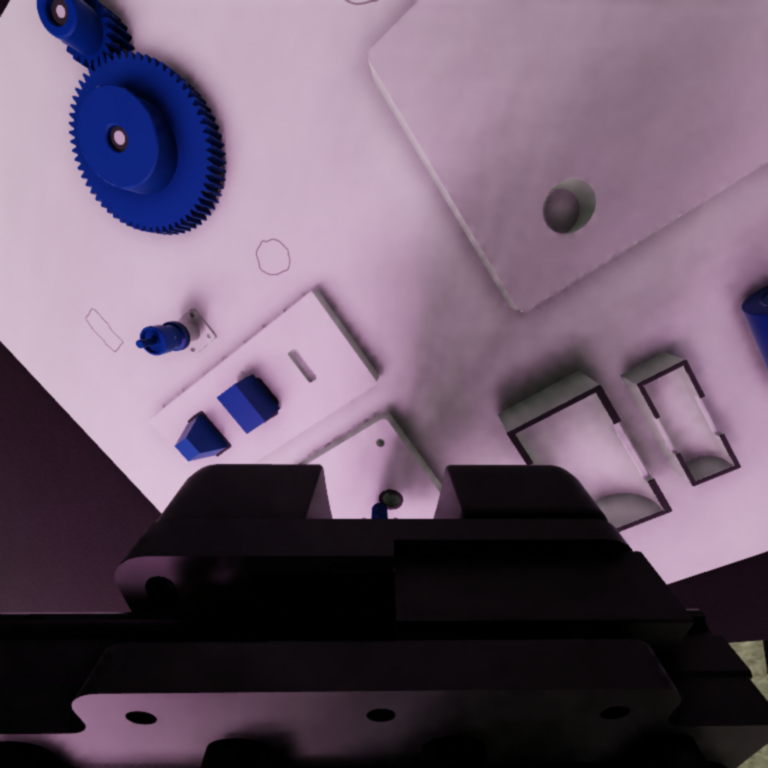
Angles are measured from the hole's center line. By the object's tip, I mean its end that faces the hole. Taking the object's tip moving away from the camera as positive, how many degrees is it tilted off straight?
12.1°
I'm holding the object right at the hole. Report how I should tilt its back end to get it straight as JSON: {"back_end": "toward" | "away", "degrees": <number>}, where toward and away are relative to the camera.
{"back_end": "away", "degrees": 12.1}
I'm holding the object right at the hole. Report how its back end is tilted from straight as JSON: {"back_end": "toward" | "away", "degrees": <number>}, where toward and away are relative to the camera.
{"back_end": "toward", "degrees": 12.1}
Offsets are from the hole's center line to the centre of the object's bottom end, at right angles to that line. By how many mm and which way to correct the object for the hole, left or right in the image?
5 mm right
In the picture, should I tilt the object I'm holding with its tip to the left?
No
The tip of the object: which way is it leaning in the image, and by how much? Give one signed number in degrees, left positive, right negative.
6.7°
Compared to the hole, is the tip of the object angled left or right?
Left.
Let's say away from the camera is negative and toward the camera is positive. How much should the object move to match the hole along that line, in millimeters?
+4 mm
